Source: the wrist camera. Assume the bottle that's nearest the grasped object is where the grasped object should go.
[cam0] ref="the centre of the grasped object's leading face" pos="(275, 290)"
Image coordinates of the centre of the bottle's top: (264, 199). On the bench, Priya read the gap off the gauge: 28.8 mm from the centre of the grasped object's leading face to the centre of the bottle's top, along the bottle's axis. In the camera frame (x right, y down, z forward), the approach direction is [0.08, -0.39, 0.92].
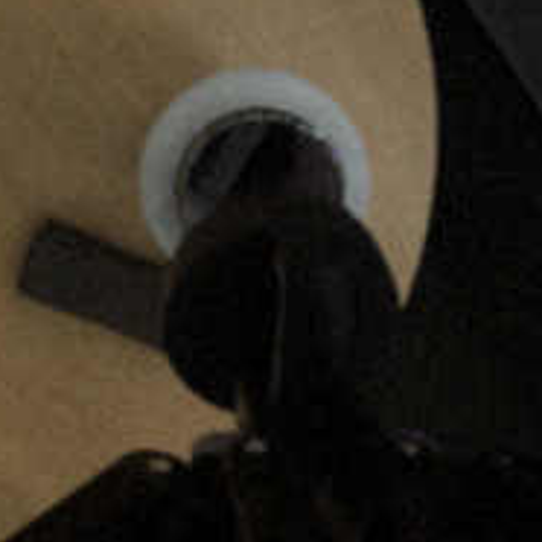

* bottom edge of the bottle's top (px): (260, 282)
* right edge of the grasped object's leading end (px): (382, 292)
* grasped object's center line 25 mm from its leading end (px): (285, 341)
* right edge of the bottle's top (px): (348, 203)
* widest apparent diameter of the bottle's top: 170 px
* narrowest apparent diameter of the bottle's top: 165 px
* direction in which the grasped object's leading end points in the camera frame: [0.04, -0.64, 0.76]
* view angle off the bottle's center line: 10.4°
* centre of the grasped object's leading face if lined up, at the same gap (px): (272, 215)
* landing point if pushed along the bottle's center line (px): (267, 266)
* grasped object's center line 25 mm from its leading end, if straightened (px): (284, 317)

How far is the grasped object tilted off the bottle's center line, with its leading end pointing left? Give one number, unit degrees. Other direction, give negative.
+2.1

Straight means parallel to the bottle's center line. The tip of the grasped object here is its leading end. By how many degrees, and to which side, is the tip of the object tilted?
2.1° to the left

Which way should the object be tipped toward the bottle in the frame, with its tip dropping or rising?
dropping

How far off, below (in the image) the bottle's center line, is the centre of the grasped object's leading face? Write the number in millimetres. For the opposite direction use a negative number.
+23

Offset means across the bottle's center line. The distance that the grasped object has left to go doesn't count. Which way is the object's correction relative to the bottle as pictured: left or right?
Left
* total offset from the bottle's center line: 23 mm
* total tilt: 17.5°
